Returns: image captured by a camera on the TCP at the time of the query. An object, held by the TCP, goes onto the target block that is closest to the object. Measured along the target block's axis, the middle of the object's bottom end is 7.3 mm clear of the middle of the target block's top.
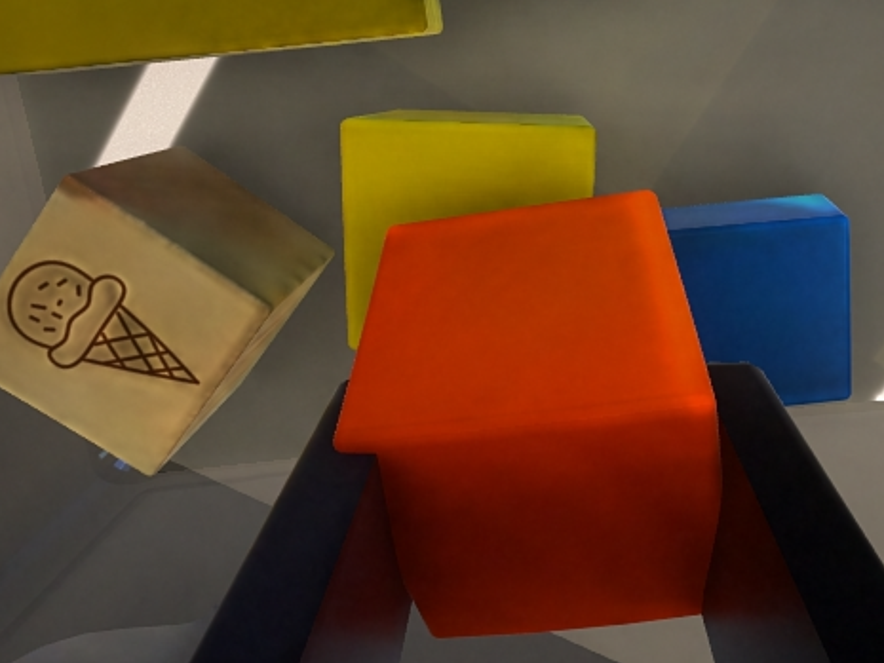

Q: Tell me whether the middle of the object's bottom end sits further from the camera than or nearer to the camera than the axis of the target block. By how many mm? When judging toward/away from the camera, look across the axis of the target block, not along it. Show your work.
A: Leading end at (544, 311), target block at (466, 244)
Gap along the axis ≈ 7.3 mm
Pushed straight on, it lands at (545, 291)
Its miss has a component of 29.6 px further from the camera
Scale that way ≈ 7.72 px/mm
Offset = 29.6 / 7.72 = 3.8 mm
=> 3.8 mm further
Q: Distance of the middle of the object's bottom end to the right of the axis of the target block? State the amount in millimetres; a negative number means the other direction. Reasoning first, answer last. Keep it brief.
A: Leading end at (544, 311), target block at (466, 244)
Gap along the axis ≈ 7.3 mm
Pushed straight on, it lands at (545, 291)
Its miss has a component of 86.7 px to the right
Scale that way ≈ 8.07 px/mm
Offset = 86.7 / 8.07 = 10.7 mm
=> 10.7
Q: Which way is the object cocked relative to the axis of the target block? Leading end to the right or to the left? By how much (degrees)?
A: 4° left
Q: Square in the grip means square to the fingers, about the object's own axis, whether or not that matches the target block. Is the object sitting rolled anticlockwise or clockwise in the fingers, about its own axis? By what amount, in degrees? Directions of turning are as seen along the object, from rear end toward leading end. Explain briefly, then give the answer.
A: Across its leading end, its midline runs from (423, 327) to (668, 295)
Square in the fingers, that would run from (419, 311) to (668, 311)
So it's rolled about 10° anticlockwise
=> 10° anticlockwise
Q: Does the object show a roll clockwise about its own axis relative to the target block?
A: No
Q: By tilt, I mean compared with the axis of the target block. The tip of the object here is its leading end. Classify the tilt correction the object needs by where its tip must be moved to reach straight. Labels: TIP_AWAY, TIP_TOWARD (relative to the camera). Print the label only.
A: TIP_AWAY
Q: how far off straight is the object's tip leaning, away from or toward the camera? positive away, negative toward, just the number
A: -21°
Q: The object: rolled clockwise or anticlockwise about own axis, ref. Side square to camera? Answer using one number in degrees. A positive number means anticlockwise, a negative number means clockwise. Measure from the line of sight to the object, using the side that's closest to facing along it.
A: 11
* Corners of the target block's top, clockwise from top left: (337, 117), (597, 128), (585, 360), (343, 354)
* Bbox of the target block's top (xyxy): [337, 117, 597, 360]
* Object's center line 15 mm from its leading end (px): (542, 412)
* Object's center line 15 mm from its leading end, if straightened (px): (542, 365)
